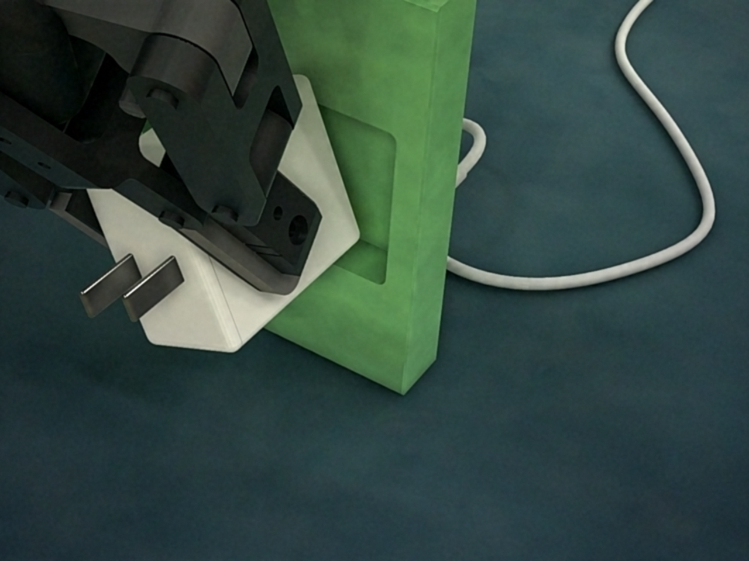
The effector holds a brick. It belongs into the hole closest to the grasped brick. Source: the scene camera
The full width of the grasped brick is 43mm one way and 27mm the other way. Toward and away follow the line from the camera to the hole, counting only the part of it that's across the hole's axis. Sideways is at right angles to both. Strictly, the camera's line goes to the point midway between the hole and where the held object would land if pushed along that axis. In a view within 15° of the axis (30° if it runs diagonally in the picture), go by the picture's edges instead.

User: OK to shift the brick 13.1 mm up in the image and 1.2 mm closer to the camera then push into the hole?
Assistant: No. That move goes the wrong way. Roll the brick 24° clockwise, as seen from its back end. Shift the brick 13.1 mm down in the image and 1.2 mm closer to the camera. Then push it straight in.
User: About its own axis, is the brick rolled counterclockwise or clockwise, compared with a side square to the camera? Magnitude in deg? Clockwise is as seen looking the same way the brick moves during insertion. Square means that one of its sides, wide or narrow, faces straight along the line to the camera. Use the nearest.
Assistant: 28° clockwise
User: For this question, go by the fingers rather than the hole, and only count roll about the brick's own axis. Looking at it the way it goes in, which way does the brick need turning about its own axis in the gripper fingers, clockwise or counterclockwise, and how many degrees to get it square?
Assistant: 5° clockwise
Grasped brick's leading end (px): x=293, y=157
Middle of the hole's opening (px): x=339, y=192
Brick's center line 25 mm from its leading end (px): x=228, y=209
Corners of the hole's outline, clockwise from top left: x=290, y=92, x=397, y=135, x=385, y=287, x=287, y=243
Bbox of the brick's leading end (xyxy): [222, 71, 365, 238]
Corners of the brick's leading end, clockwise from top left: x=222, y=75, x=309, y=71, x=365, y=238, x=279, y=234
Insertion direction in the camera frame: [0.53, -0.53, 0.66]
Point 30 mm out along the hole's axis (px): x=264, y=258
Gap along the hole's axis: 2.6 mm
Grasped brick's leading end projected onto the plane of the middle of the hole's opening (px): x=300, y=152
